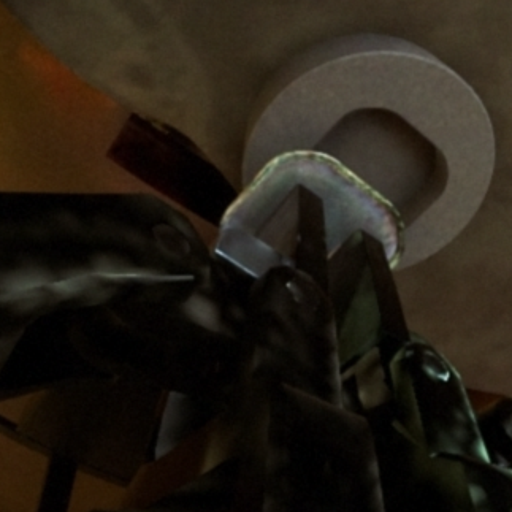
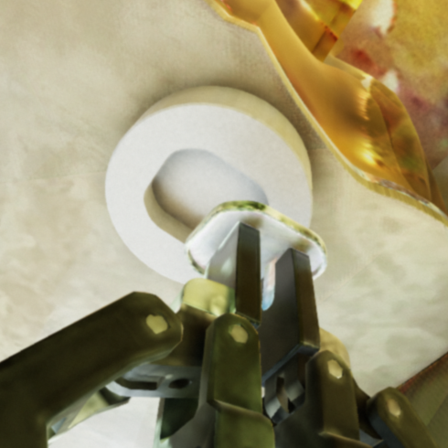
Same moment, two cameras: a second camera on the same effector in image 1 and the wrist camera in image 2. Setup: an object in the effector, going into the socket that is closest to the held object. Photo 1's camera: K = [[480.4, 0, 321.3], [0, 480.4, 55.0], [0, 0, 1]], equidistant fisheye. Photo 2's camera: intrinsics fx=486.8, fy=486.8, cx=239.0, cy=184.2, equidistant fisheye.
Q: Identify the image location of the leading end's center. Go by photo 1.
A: (312, 236)
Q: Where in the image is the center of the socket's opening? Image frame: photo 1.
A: (374, 179)
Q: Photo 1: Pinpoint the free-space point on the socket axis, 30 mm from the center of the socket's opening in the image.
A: (399, 238)
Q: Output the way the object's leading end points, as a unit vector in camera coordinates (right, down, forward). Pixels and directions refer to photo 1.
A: [-0.12, -0.03, 0.99]
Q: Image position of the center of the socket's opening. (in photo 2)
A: (205, 205)
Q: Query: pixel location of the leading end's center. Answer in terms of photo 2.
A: (256, 251)
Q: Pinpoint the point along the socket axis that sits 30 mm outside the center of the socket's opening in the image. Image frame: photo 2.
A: (188, 252)
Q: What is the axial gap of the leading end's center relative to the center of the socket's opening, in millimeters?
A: 28.5 mm
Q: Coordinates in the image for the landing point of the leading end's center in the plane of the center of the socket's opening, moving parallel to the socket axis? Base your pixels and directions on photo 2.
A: (262, 206)
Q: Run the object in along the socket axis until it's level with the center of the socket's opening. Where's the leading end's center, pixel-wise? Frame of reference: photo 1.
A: (304, 178)
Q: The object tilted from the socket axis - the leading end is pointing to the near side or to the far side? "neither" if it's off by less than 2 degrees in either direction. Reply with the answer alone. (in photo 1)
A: far side
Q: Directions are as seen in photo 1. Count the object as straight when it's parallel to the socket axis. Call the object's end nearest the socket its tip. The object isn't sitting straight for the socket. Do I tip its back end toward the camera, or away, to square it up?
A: Away
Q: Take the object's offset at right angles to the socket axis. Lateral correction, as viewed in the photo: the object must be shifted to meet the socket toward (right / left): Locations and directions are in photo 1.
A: Right
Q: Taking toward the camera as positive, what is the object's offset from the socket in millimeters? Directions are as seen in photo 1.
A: 6.8 mm
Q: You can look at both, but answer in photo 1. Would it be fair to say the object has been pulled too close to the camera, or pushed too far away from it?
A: pulled
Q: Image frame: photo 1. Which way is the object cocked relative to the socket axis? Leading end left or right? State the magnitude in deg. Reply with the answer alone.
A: left, 4.4 degrees
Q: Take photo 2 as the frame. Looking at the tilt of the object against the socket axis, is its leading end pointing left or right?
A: left
